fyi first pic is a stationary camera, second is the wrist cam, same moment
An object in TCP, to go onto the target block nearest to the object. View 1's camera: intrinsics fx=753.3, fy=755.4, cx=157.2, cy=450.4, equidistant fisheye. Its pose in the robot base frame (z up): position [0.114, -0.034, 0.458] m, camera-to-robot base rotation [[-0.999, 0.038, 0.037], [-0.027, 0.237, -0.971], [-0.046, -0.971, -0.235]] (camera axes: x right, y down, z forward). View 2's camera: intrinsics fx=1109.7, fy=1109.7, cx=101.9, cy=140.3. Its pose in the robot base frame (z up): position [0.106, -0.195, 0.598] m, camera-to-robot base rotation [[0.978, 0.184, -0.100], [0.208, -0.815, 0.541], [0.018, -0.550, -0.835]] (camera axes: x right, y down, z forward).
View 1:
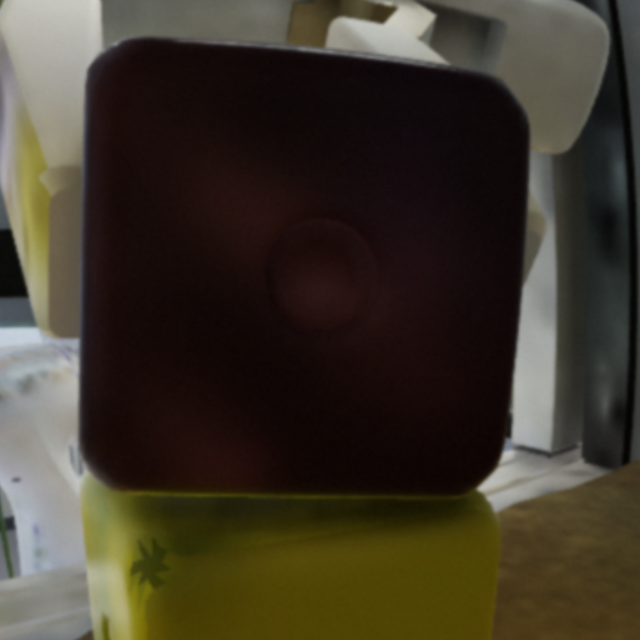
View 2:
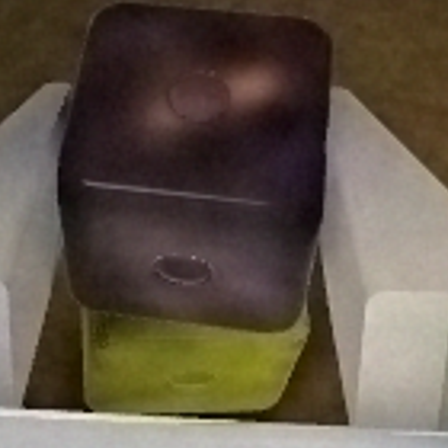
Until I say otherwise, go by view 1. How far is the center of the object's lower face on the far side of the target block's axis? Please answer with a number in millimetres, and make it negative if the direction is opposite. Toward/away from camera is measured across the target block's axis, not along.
-0.2
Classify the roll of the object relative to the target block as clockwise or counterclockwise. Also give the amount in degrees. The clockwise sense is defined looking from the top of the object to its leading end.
clockwise, 12 deg
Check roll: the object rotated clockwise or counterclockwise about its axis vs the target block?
clockwise
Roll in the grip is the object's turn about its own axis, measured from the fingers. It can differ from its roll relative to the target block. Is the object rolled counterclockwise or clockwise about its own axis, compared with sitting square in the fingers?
clockwise
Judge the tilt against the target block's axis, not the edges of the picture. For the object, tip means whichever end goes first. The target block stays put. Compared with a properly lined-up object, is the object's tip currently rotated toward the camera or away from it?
The tip is rotated 2° away from the camera.
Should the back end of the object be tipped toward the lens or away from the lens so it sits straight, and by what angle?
Away from the lens, 2°
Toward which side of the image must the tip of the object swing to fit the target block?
Right
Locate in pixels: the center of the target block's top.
(272, 468)
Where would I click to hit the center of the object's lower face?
(268, 447)
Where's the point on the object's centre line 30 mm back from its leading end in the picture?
(284, 141)
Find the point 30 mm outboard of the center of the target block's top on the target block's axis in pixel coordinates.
(263, 166)
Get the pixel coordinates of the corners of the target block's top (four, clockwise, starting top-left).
(84, 448), (344, 423), (507, 494), (145, 546)
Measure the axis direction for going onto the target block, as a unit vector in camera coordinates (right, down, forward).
[0.05, 0.97, 0.24]
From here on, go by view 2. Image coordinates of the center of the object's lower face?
(194, 232)
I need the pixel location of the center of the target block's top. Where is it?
(191, 239)
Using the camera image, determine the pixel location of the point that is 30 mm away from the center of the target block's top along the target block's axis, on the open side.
(209, 138)
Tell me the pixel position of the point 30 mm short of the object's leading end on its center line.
(198, 119)
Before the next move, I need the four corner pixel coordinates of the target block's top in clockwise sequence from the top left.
(85, 155), (279, 149), (307, 330), (93, 338)
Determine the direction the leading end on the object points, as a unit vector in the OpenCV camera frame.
[0.05, 0.59, 0.80]
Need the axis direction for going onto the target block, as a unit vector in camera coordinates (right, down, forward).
[-0.02, 0.55, 0.83]
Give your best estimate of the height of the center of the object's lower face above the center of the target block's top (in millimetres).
2.3 mm
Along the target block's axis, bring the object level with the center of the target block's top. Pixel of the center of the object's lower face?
(193, 238)
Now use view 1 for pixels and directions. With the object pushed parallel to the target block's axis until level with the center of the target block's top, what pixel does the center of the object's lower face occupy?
(269, 469)
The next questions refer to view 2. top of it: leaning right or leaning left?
left
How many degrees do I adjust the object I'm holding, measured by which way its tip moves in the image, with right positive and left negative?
-4°
